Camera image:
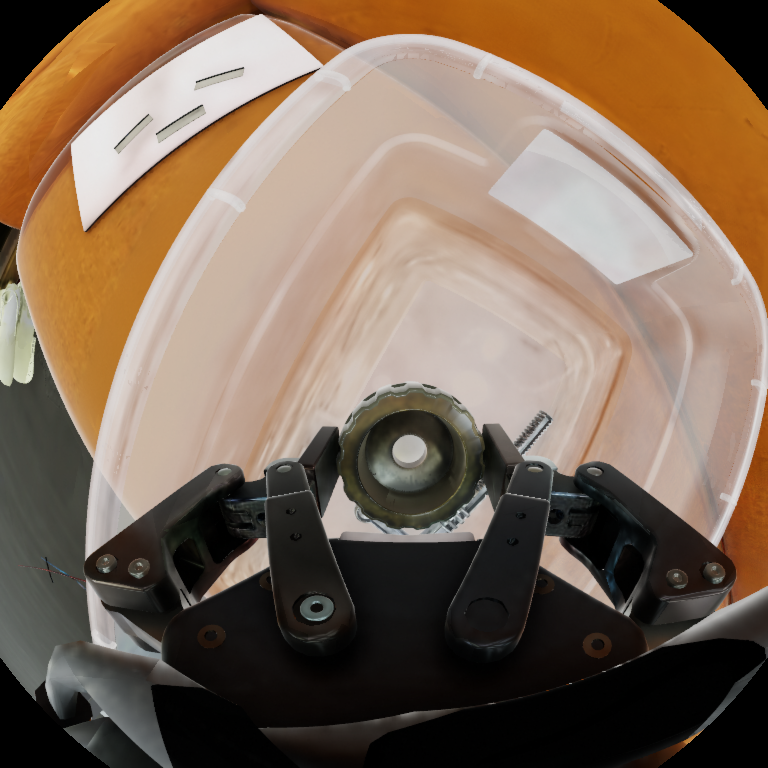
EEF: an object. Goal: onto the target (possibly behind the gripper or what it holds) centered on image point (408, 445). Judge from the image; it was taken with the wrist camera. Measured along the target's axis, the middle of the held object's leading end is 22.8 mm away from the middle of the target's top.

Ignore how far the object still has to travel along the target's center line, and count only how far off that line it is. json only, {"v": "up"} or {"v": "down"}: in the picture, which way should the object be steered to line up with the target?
{"v": "down"}
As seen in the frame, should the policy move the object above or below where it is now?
Below
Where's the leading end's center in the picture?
(408, 446)
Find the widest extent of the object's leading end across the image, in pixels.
129 px
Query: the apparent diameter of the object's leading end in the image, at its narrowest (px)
124 px
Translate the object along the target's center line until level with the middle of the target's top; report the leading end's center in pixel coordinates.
(406, 436)
